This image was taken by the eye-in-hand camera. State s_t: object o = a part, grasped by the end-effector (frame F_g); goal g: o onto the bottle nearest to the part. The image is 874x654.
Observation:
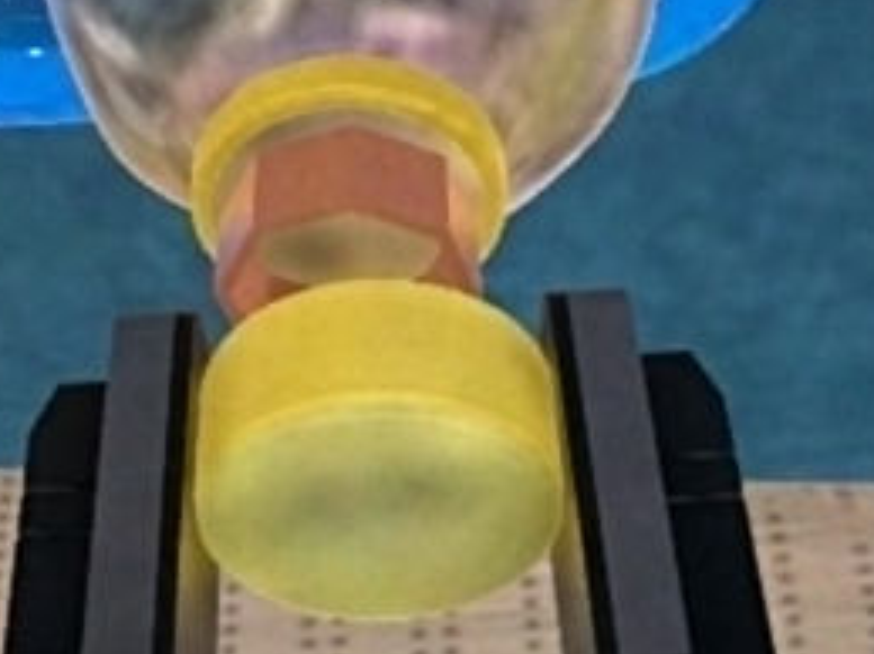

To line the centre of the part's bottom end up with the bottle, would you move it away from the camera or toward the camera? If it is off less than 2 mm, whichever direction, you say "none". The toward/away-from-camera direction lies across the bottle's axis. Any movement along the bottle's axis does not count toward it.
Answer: Away

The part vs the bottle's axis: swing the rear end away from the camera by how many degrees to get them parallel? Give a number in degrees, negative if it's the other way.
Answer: 0

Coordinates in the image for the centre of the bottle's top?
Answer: [348, 295]

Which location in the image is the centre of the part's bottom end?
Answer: [377, 393]

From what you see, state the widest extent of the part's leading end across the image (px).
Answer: 352 px

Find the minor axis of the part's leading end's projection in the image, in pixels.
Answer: 227 px

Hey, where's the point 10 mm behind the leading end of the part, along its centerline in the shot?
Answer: [379, 489]

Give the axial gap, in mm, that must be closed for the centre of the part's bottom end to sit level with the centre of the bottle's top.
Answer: 15 mm
